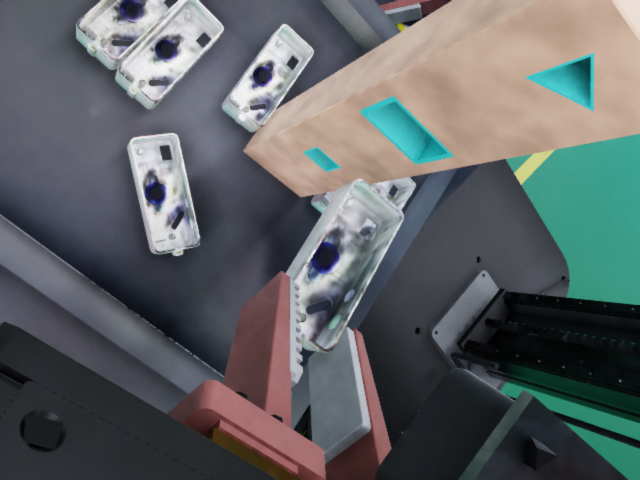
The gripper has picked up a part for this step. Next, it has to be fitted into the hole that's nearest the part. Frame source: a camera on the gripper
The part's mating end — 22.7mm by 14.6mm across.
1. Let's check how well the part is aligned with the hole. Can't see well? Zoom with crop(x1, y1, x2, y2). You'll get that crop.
crop(270, 70, 590, 390)
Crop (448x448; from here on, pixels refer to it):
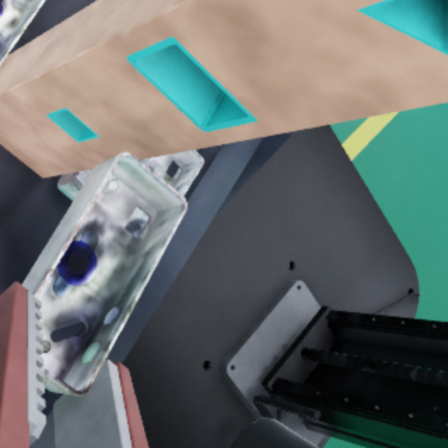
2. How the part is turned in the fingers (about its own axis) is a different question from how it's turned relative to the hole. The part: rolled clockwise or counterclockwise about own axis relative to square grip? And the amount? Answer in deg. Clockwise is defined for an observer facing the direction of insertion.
counterclockwise, 7°
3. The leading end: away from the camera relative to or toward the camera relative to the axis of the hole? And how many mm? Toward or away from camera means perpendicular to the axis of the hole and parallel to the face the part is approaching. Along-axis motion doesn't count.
away, 14.1 mm
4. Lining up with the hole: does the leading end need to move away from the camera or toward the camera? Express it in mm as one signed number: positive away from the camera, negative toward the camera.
-14.1
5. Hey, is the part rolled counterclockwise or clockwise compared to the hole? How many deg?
counterclockwise, 7°
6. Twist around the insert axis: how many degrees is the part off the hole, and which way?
7°, counterclockwise
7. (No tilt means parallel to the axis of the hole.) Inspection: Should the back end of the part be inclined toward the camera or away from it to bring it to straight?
The back end should be inclined 5° away from the camera.
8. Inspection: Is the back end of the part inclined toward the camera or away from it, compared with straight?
The back end is inclined 5° toward the camera.
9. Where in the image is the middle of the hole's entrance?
(189, 88)
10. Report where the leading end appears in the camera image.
(145, 178)
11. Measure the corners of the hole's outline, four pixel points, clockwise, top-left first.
(132, 61), (175, 43), (249, 116), (202, 127)
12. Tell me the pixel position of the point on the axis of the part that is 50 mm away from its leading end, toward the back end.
(48, 345)
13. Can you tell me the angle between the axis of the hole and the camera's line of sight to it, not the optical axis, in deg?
60°
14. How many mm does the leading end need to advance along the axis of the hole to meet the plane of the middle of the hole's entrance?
20.2 mm
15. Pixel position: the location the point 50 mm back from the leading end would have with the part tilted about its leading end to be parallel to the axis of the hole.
(45, 346)
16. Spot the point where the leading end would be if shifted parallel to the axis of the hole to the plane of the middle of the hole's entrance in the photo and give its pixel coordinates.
(182, 116)
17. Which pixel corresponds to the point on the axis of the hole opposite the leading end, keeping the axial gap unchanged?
(150, 154)
